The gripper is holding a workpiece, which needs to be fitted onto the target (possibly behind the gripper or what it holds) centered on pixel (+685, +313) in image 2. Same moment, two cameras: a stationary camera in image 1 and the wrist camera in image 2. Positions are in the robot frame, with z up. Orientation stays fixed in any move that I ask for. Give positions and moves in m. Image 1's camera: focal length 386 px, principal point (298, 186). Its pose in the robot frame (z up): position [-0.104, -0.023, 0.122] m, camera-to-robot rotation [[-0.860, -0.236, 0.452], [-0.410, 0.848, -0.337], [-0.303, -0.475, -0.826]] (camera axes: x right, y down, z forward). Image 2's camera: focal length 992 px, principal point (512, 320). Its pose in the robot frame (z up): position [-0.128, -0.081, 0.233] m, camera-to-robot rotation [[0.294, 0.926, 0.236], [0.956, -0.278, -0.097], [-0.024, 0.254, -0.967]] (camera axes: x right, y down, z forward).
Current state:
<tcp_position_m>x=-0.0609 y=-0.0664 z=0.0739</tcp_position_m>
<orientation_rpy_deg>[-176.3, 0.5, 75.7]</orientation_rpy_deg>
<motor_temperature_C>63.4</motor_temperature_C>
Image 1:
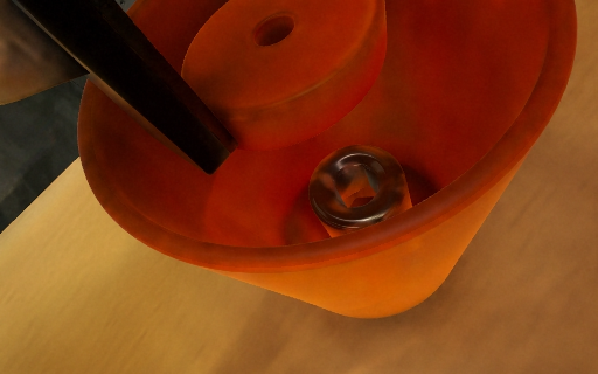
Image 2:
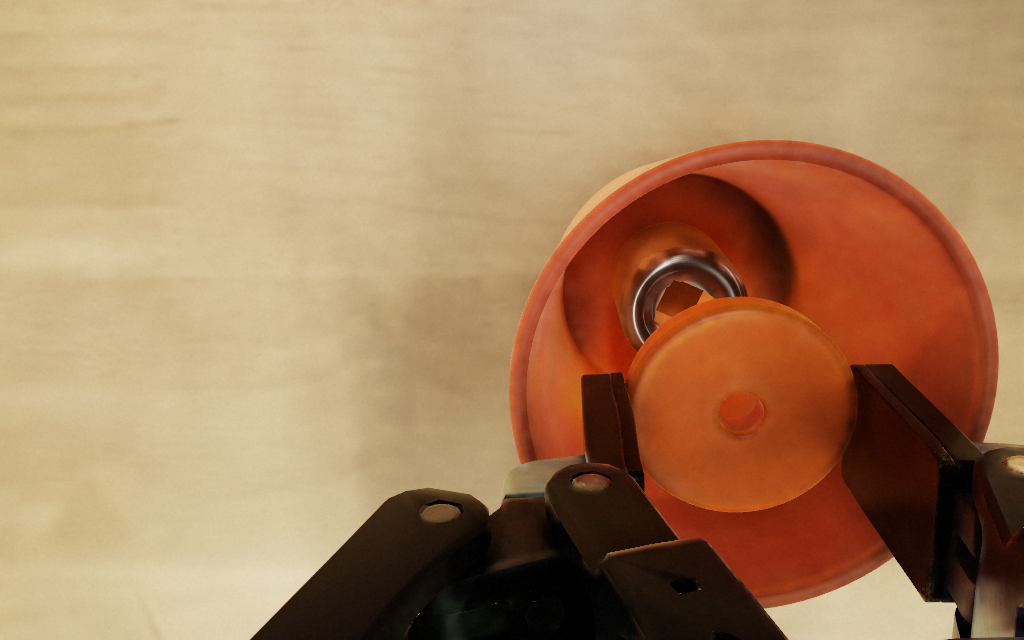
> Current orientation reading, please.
[-176.3, 0.5, 75.7]
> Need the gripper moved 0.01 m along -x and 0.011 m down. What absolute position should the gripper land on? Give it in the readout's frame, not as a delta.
x=-0.0709 y=-0.0664 z=0.0629
